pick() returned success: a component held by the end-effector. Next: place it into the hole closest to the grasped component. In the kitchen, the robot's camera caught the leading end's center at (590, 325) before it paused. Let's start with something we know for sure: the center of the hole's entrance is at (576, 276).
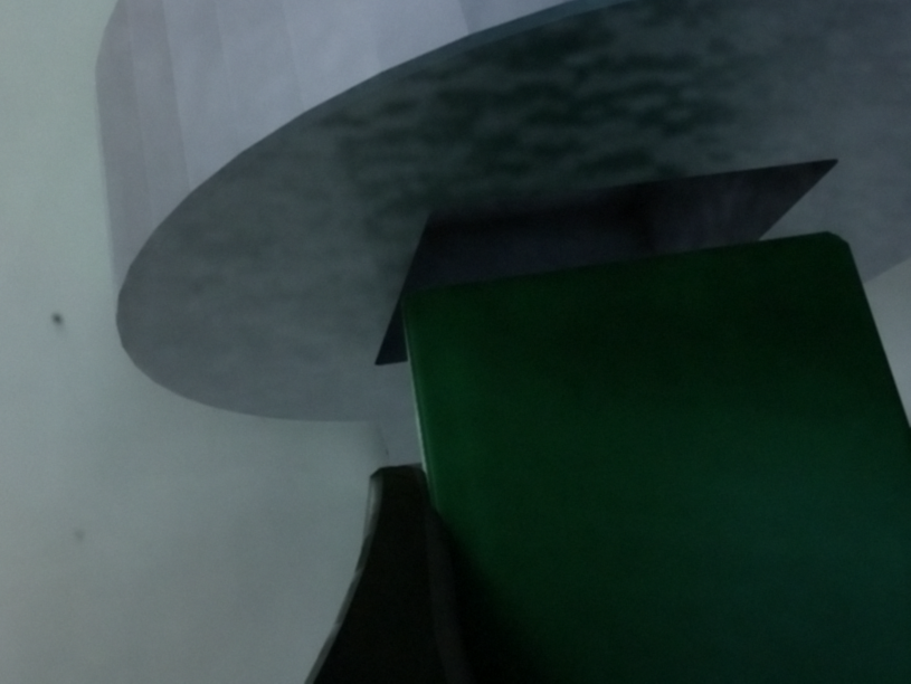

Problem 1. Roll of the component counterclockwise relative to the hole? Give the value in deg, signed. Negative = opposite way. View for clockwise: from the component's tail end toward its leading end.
11.4
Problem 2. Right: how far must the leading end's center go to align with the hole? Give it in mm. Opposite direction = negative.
0
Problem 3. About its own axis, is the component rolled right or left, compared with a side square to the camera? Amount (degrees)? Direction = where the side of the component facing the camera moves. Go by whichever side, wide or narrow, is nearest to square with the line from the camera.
11.1° right
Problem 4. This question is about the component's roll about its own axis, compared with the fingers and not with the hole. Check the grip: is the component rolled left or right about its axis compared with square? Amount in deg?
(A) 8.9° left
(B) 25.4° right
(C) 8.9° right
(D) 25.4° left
A
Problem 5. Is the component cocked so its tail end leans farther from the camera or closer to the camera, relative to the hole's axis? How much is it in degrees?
1.2° farther
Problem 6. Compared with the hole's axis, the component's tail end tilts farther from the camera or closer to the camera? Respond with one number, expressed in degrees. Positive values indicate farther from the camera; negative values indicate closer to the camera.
1.2
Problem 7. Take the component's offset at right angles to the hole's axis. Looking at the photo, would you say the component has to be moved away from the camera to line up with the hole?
Yes
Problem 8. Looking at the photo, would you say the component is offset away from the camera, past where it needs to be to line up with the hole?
No
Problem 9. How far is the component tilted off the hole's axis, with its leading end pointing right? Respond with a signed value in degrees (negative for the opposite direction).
4.8
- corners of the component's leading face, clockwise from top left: (399, 288), (847, 224), (728, 352), (412, 395)
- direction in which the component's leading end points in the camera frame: [-0.11, -0.92, 0.38]
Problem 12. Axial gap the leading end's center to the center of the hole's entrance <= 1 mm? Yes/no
no
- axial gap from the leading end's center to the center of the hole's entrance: 9 mm
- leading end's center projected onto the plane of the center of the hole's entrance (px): (571, 264)
